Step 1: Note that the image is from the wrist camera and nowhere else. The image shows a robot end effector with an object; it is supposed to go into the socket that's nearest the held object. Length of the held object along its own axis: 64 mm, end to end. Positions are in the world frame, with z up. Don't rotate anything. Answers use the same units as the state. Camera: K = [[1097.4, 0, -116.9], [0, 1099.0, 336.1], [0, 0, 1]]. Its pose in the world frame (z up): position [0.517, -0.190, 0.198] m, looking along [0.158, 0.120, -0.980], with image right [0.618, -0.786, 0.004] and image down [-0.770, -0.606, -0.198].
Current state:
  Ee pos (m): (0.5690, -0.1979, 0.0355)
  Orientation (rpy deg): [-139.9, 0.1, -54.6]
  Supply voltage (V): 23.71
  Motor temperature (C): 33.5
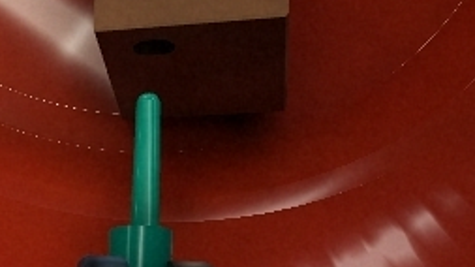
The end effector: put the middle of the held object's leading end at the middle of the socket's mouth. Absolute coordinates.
(0.5772, -0.1937, 0.0334)
